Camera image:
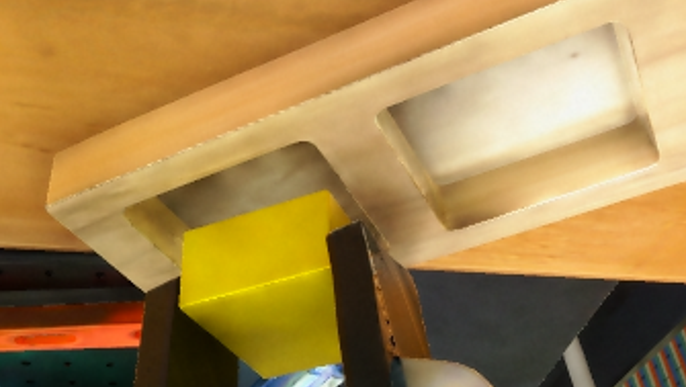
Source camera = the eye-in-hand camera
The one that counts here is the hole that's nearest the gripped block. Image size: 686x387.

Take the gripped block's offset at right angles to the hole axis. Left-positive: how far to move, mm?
5.9 mm
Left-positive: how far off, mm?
-5.9 mm
